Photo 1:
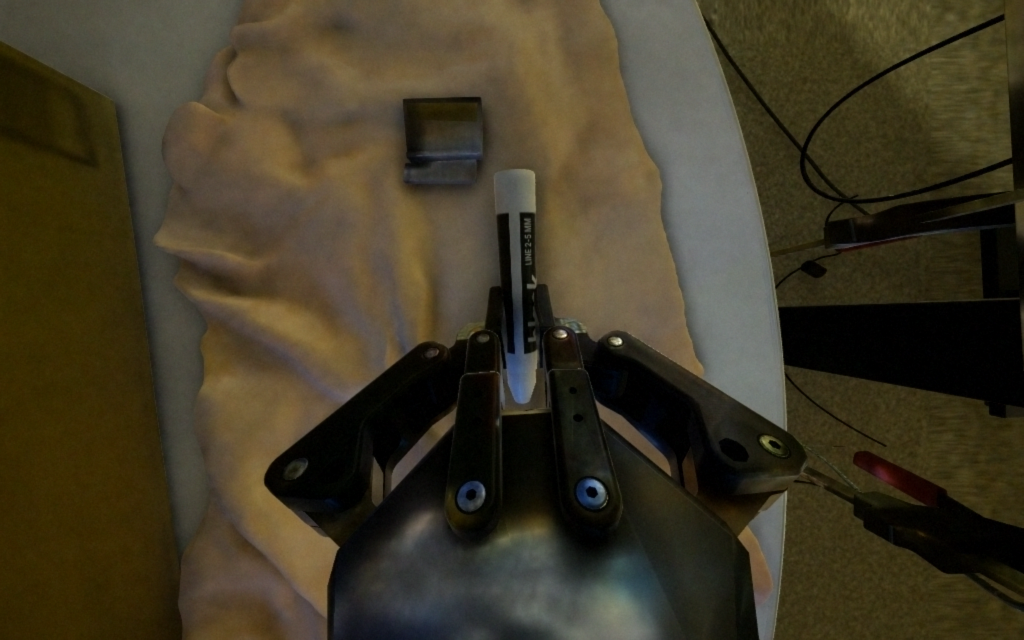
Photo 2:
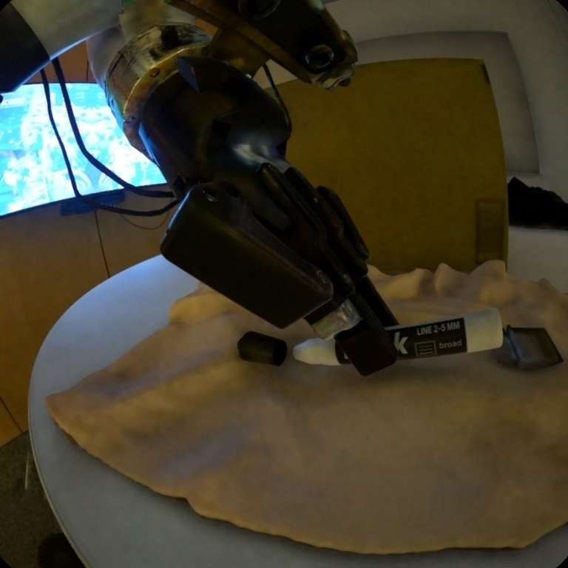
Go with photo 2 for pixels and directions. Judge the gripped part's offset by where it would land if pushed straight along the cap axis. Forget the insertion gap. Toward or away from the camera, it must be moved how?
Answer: Toward the camera
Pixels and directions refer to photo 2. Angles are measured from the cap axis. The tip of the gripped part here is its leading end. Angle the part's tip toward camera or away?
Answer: toward
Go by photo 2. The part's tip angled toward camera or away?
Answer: away
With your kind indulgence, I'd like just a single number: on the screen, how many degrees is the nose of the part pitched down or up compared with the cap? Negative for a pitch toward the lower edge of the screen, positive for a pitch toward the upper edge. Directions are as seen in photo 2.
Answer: -12°
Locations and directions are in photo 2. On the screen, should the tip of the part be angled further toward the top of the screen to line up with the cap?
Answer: Yes
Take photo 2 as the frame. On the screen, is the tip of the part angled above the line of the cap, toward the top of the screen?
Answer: No
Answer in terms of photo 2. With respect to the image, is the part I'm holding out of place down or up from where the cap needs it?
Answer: up
